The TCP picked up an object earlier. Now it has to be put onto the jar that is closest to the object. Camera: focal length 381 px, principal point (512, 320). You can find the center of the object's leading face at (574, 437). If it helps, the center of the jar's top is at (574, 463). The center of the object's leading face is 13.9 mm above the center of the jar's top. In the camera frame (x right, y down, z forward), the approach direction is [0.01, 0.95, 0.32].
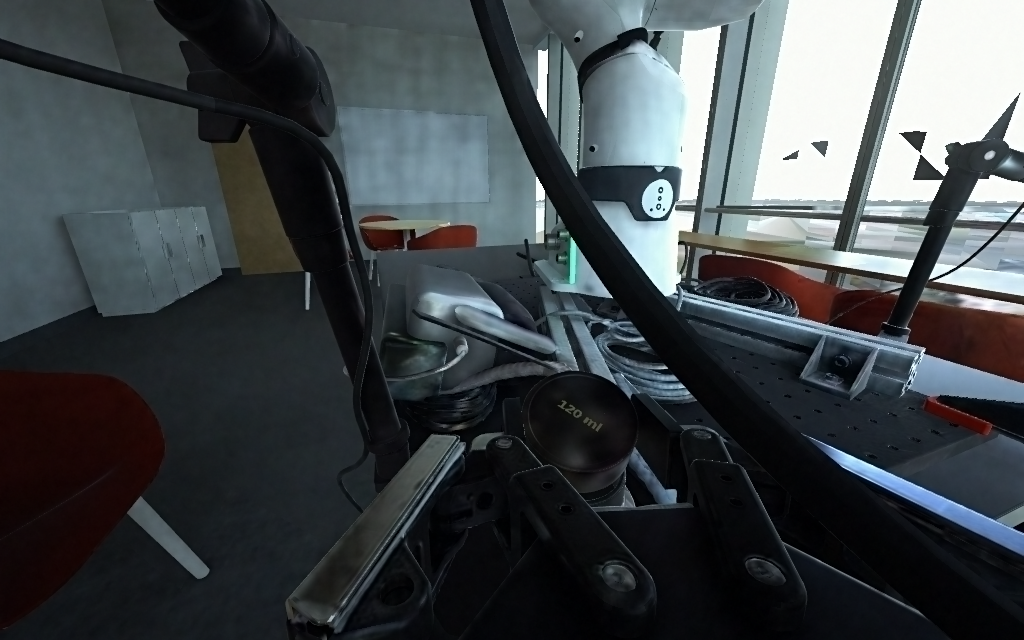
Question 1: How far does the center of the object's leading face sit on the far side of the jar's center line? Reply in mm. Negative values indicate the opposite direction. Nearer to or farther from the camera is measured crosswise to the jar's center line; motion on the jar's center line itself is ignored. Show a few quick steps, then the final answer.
Leading end at (574, 437), jar at (574, 463)
Gap along the axis ≈ 13.9 mm
Pushed straight on, it lands at (573, 463)
Its miss has a component of 0.2 px to the near side
Scale that way ≈ 1.49 px/mm
Offset = 0.2 / 1.49 = 0.1 mm
Final answer: -0.1

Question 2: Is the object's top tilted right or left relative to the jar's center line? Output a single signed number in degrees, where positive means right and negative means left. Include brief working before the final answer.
Leading end at (574, 437)
10 mm back along its center line: (577, 424)
If it were straight, that would be at (576, 417)
The difference has a component of 2.1 px right
At about 2.4 px/mm, that's 2.1 / 2.4 = 0.9 mm
Its top leans asin(0.9 / 10) = 5° that way, so its leading end points left
Final answer: 5

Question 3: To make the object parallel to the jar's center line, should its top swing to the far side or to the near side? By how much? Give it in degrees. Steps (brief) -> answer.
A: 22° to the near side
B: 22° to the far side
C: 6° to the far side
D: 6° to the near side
If it were straight, the object would be seen about 55° from end-on
It's seen about 33° from end-on
Its top leans 55 - 33 = 22° to the near side, so its leading end points to the far side
Final answer: B
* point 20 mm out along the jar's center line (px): (576, 425)
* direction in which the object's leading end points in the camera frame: [-0.01, 0.76, 0.65]
